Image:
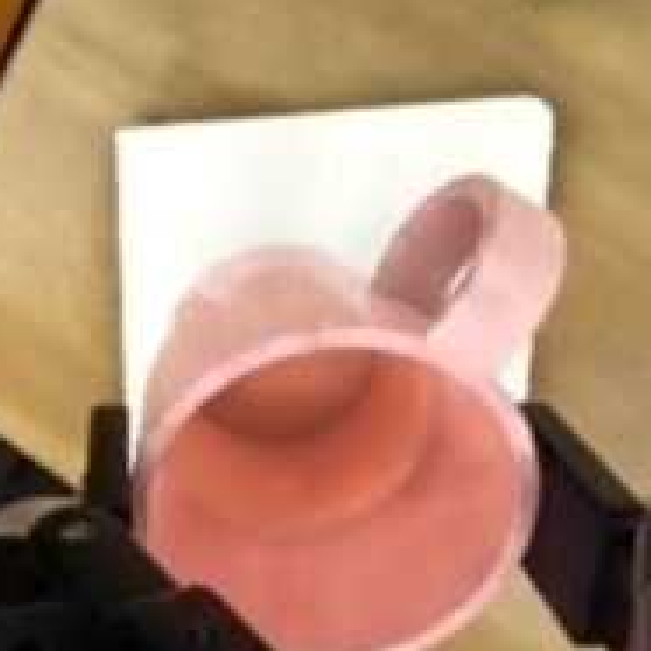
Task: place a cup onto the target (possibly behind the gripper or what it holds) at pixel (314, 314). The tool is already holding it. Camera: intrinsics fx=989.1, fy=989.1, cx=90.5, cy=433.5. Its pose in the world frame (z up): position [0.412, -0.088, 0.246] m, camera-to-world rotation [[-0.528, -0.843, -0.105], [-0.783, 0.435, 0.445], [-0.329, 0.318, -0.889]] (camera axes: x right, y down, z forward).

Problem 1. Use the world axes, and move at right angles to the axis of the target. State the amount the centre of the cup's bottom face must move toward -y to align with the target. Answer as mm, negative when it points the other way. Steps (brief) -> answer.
Move to the right ≈ 4.2 mm, along [-0.56, -0.83, 0.00]
Move toward the bottom of the picture ≈ -1.3 mm, along [-0.83, 0.56, 0.00]
y: 4.2 × -0.83 + -1.3 × 0.56 = -4.2 mm
Answer: 4.2
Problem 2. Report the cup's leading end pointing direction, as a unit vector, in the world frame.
[0.28, 0.17, -0.94]
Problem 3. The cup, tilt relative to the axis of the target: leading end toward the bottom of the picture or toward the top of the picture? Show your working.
Leading end at (273, 350)
50 mm back along its center line: (313, 468)
If it were straight, that would be at (224, 423)
The difference has a component of 40.2 px toward the bottom of the picture
At about 5.67 px/mm, that's 40.2 / 5.67 = 7.1 mm
Its rear end leans asin(7.1 / 50) = 8° that way, so its leading end points toward the top of the picture
Answer: up
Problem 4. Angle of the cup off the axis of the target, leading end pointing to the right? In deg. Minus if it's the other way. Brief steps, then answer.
Leading end at (273, 350)
50 mm back along its center line: (313, 468)
If it were straight, that would be at (224, 423)
The difference has a component of 89.9 px to the right
At about 6.07 px/mm, that's 89.9 / 6.07 = 14.8 mm
Its rear end leans asin(14.8 / 50) = 17° that way, so its leading end points to the left
Answer: -17
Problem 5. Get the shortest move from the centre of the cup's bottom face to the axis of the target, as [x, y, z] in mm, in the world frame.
[-1.3, -4.2, 0.0]
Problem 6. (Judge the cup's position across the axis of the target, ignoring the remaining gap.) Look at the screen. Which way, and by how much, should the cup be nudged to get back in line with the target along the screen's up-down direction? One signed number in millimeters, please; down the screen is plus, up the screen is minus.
-1.3 mm
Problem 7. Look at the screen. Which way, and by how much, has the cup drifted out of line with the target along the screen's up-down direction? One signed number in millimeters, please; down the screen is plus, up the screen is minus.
+1.3 mm
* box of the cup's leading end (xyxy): [162, 241, 387, 447]
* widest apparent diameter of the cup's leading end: 228 px
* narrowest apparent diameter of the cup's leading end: 203 px
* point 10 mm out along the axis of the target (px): (308, 323)
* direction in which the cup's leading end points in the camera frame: [0.03, -0.47, 0.88]
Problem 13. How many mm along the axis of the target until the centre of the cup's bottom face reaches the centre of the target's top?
Unclear when looking along the axis: roughly 10 to 35 mm. A look from the side would settle it.
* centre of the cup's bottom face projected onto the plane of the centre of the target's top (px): (295, 318)
